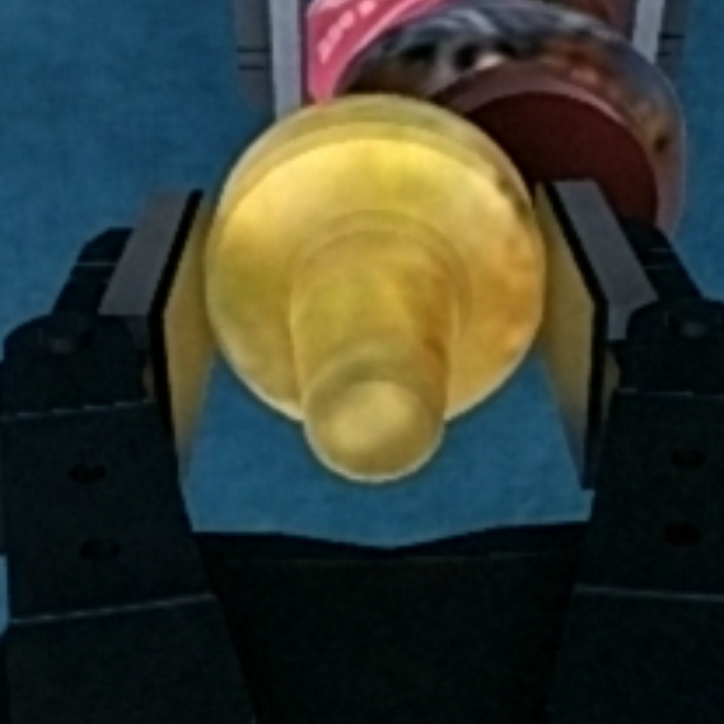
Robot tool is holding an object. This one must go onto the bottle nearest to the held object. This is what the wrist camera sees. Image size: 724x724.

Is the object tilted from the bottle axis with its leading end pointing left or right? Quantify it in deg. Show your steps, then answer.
Leading end at (374, 247)
30 mm back along its center line: (375, 347)
If it were straight, that would be at (392, 347)
The difference has a component of 15.3 px left
At about 9.31 px/mm, that's 15.3 / 9.31 = 1.6 mm
Its rear end leans asin(1.6 / 30) = 3° that way, so its leading end points right
Answer: 3° right
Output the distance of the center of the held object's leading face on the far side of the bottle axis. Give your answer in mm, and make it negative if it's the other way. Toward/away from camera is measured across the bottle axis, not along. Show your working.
Leading end at (374, 247), bottle at (533, 217)
Gap along the axis ≈ 12.5 mm
Pushed straight on, it lands at (368, 214)
Its miss has a component of 59.4 px toward the camera
Scale that way ≈ 6.62 px/mm
Offset = 59.4 / 6.62 = 9.0 mm
Answer: -9.0
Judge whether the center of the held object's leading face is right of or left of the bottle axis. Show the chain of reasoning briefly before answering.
Leading end at (374, 247), bottle at (533, 217)
Gap along the axis ≈ 12.5 mm
Pushed straight on, it lands at (368, 214)
Its miss has a component of 154.7 px left
Scale that way ≈ 7.16 px/mm
Offset = 154.7 / 7.16 = 21.6 mm
Answer: left
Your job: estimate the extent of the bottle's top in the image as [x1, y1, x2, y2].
[405, 93, 658, 332]
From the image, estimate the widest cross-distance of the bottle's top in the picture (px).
259
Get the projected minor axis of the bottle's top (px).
233
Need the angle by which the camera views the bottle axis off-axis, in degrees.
23
